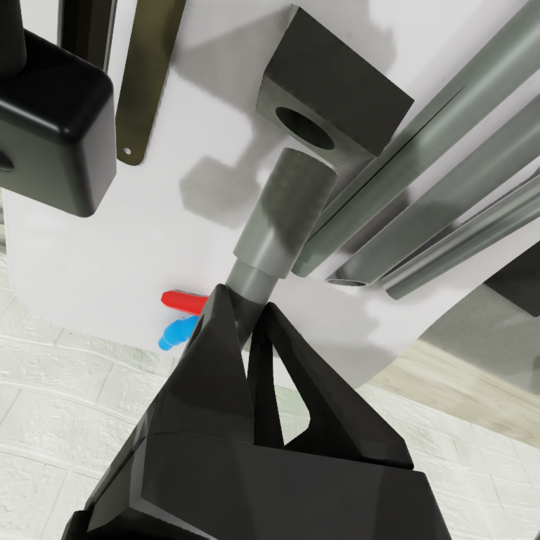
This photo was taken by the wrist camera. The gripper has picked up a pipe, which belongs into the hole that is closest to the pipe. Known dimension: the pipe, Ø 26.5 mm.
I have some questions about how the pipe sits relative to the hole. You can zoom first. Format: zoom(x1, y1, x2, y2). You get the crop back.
zoom(120, 40, 410, 330)
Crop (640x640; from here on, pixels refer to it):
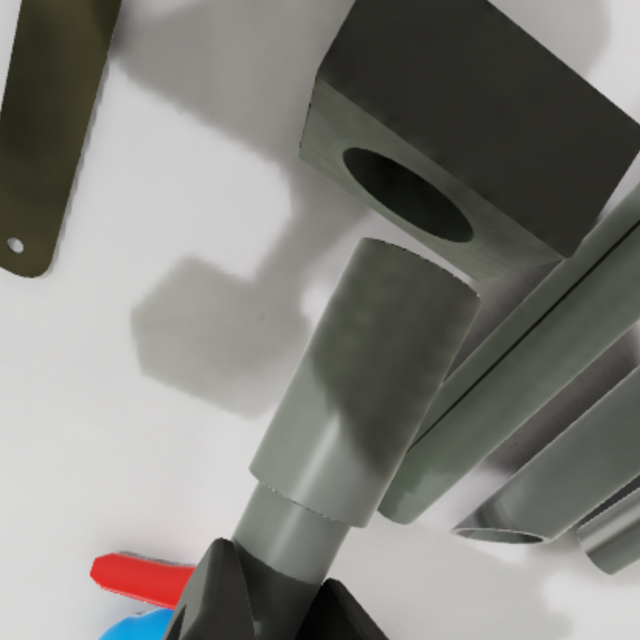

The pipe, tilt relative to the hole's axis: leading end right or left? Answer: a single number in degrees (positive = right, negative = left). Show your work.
Leading end at (419, 273)
50 mm back along its center line: (303, 506)
If it were straight, that would be at (285, 495)
The difference has a component of 21.0 px right
At about 4.97 px/mm, that's 21.0 / 4.97 = 4.2 mm
Its rear end leans asin(4.2 / 50) = 5° that way, so its leading end points left
Answer: -5

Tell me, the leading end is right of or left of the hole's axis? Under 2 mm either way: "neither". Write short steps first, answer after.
Leading end at (419, 273), hole at (407, 198)
Gap along the axis ≈ 13.0 mm
Pushed straight in, it lands at (457, 211)
Its miss has a component of 49.1 px right
Scale that way ≈ 5.2 px/mm
Offset = 49.1 / 5.2 = 9.4 mm
Answer: right

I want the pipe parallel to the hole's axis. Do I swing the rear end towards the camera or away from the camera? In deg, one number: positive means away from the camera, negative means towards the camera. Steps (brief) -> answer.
If it were straight, the pipe would be seen about 79° from end-on
It's seen about 78° from end-on
Its rear end leans 79 - 78 = 1° towards the camera, so its leading end points away from the camera
Answer: 1

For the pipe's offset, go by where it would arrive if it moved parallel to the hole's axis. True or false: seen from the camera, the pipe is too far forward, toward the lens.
True

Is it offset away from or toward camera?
Toward

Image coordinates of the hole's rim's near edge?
(418, 174)

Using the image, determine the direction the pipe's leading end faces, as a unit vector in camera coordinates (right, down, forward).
[0.45, -0.88, -0.15]

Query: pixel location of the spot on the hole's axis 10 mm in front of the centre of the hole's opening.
(381, 243)

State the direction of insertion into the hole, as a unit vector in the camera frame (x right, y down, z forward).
[0.52, -0.84, -0.16]

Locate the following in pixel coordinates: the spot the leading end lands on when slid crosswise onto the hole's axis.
(373, 256)
